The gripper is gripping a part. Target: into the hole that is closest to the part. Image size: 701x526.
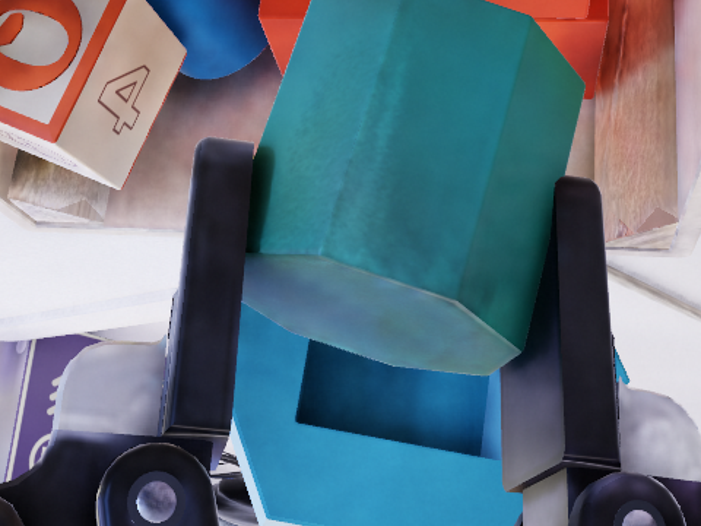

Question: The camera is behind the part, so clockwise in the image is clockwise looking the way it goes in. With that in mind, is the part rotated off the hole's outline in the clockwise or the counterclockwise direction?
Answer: It's rotated off in the clockwise direction.
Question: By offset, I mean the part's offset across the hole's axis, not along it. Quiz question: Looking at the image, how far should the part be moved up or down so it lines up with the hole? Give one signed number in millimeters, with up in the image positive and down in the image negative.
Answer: -2.0 mm
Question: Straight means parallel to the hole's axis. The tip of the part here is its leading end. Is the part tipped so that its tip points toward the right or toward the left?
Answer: Its tip points toward the left.
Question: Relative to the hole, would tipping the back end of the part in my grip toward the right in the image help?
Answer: No
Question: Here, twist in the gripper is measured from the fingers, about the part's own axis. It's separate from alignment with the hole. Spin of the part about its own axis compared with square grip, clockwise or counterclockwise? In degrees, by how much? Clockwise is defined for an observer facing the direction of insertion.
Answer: Clockwise, 14 degrees
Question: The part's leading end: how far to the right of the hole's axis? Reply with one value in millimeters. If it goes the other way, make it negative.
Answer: -16.6
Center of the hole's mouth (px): x=412, y=339
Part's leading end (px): x=377, y=229
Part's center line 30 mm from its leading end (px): x=417, y=156
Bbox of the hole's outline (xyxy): [294, 224, 523, 461]
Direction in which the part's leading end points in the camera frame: [-0.12, 0.35, 0.93]
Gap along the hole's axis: 69.4 mm
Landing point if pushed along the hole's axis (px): x=335, y=328
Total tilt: 2 degrees
